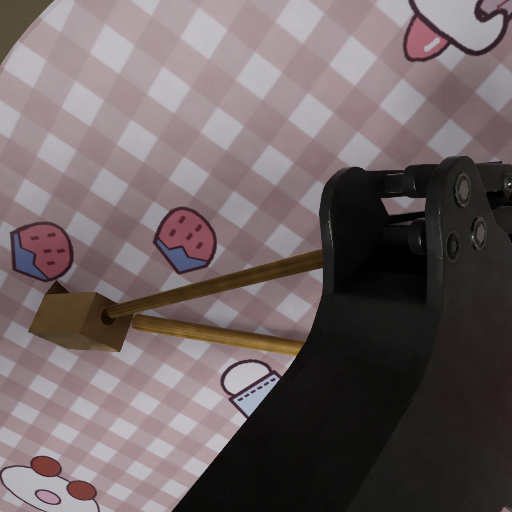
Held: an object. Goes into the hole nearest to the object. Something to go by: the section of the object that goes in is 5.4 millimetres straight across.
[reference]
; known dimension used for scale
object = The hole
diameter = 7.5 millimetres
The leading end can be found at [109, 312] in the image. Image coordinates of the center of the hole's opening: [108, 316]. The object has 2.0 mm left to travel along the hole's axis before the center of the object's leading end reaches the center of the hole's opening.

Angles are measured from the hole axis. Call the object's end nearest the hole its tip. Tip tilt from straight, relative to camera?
14° toward the camera.

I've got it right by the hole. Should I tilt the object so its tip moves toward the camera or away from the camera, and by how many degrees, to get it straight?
Tip away from the camera, 14°

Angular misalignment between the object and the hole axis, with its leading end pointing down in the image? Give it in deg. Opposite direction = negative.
11

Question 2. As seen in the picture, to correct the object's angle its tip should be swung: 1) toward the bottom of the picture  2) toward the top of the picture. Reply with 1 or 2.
2

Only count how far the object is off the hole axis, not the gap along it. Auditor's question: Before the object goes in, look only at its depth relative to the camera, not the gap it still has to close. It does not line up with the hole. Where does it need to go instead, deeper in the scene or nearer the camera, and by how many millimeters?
Deeper in the scene, 0.8 mm

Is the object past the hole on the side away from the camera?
No
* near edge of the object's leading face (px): [105, 312]
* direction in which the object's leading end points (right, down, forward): [-0.89, 0.24, 0.38]
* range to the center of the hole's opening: 21.5 cm
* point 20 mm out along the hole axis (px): [139, 316]
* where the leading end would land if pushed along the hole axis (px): [107, 312]
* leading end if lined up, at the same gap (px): [111, 316]
